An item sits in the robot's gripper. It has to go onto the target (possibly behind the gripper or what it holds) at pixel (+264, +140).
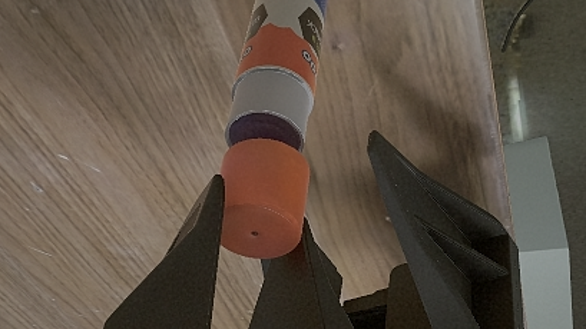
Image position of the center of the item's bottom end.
(265, 169)
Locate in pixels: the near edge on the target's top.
(269, 111)
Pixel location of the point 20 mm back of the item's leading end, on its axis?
(256, 220)
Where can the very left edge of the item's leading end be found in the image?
(222, 161)
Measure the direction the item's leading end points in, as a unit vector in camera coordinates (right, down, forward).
[0.09, -0.73, 0.68]
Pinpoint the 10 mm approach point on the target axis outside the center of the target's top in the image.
(259, 163)
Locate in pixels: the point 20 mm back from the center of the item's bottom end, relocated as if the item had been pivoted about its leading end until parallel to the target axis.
(256, 220)
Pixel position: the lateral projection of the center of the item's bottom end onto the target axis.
(261, 155)
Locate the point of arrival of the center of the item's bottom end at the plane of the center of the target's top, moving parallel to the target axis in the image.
(268, 154)
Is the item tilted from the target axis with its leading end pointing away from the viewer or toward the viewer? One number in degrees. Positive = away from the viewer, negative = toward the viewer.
-1
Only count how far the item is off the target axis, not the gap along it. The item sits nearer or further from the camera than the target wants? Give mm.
Further, 6 mm.
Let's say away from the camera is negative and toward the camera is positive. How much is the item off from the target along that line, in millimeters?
-6 mm
